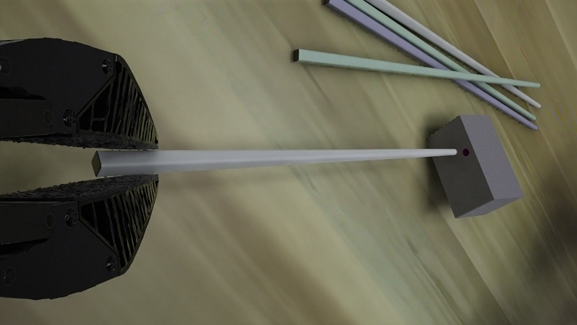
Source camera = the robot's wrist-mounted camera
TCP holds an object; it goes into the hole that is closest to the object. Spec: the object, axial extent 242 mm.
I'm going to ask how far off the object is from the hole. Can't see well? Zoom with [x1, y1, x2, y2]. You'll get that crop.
[400, 110, 500, 210]
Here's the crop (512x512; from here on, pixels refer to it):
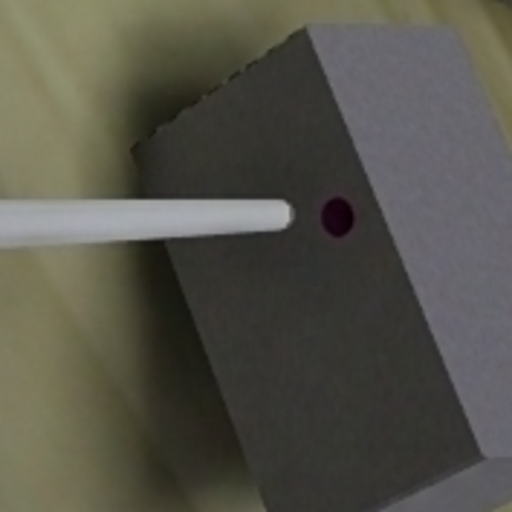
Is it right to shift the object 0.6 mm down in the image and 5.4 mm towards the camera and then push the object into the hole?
Not yet. That move goes the wrong way. Tilt the object's back end 10.5° away from the camera, pivoting on its leading end. Move the object 0.6 mm down in the image and 5.4 mm away from the camera. Then slide it straight in.
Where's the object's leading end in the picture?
(281, 214)
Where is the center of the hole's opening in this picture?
(337, 217)
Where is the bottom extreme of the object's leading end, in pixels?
(281, 230)
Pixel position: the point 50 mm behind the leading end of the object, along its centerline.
(54, 222)
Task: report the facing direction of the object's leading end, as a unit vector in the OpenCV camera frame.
[0.76, -0.03, 0.65]
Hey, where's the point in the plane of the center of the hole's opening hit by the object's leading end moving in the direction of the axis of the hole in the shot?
(369, 212)
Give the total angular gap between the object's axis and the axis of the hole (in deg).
10.6°
